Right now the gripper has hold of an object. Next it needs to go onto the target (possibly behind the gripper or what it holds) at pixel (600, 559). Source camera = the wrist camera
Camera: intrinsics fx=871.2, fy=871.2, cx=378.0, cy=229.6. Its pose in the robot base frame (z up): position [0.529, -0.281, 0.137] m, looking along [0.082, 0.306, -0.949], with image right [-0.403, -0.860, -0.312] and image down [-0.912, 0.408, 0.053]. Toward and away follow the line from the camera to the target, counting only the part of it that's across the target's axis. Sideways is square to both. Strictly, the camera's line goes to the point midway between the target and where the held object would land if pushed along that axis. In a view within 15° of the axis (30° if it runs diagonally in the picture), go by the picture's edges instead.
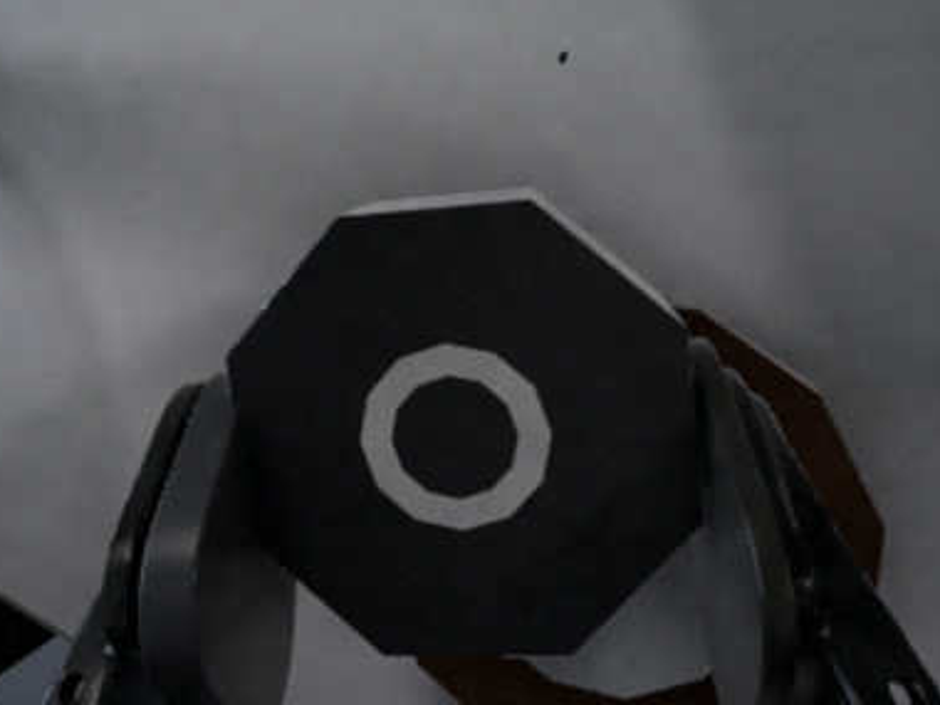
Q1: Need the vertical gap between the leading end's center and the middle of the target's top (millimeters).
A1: 7.8
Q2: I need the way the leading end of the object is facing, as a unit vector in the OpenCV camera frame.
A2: [0.17, -0.10, 0.98]
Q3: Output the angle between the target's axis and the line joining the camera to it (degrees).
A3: 23
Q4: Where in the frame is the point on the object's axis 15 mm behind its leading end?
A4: (461, 407)
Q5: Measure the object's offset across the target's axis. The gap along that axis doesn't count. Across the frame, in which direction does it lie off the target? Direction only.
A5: left
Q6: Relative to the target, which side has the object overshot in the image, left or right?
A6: Left
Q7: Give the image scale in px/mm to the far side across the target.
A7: 5.8
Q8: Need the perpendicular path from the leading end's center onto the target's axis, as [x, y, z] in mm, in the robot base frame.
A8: [-35.9, -5.8, 0.0]
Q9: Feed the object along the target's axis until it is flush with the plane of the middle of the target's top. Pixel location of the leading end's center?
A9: (478, 370)
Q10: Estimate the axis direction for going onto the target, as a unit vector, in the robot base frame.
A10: [0.00, 0.00, -1.00]
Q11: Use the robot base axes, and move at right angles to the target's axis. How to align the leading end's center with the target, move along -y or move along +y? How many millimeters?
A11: 5.8 mm -y
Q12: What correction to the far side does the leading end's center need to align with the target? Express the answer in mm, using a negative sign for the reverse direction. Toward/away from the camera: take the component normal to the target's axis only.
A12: 20.1
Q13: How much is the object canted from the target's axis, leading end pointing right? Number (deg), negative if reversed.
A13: -9
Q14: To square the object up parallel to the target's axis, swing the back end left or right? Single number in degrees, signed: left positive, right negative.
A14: 9
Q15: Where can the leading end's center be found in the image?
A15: (469, 379)
